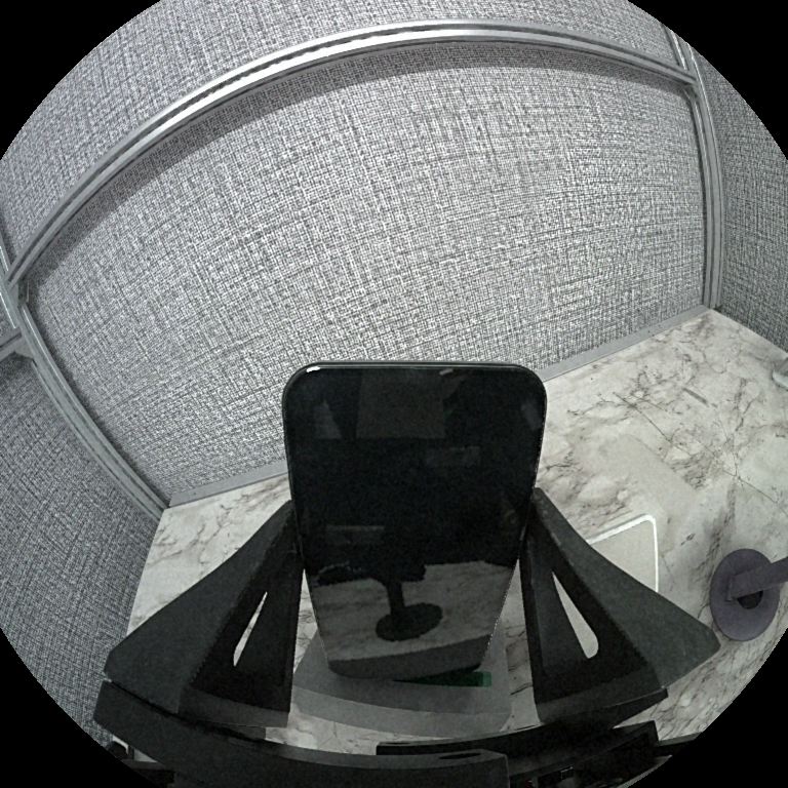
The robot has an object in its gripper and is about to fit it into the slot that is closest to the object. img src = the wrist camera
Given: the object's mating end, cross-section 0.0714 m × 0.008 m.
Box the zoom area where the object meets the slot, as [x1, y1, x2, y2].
[190, 300, 660, 770]
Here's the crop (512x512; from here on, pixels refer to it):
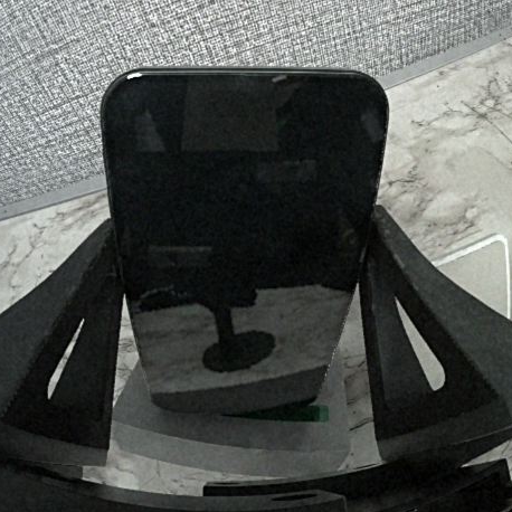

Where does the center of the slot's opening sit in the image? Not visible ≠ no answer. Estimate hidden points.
(238, 409)

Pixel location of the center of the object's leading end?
(234, 408)

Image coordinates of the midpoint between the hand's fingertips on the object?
(242, 232)

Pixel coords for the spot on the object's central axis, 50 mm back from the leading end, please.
(238, 347)

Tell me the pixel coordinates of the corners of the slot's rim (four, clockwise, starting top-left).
(163, 389), (319, 405), (320, 421), (157, 403)

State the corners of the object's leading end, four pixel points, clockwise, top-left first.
(168, 399), (299, 397), (301, 410), (167, 413)

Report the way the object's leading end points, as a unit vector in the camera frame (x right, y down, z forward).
[-0.01, 0.98, 0.20]

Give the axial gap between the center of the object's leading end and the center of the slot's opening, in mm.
0.7 mm

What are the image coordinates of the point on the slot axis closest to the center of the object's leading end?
(238, 408)

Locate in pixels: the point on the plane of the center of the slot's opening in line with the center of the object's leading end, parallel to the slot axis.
(234, 409)

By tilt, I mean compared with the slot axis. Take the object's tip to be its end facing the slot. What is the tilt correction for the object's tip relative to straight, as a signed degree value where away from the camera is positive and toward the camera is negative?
-4°

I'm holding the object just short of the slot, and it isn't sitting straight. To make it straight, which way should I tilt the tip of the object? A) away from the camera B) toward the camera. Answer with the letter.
B

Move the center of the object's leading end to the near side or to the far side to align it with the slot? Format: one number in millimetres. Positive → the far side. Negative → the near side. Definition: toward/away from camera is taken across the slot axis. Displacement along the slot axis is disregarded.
-0.1

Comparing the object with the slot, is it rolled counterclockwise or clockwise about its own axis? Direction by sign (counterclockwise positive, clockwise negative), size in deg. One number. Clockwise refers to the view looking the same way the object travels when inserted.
10

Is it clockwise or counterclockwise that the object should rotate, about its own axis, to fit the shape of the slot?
clockwise

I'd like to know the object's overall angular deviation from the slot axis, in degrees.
4 deg
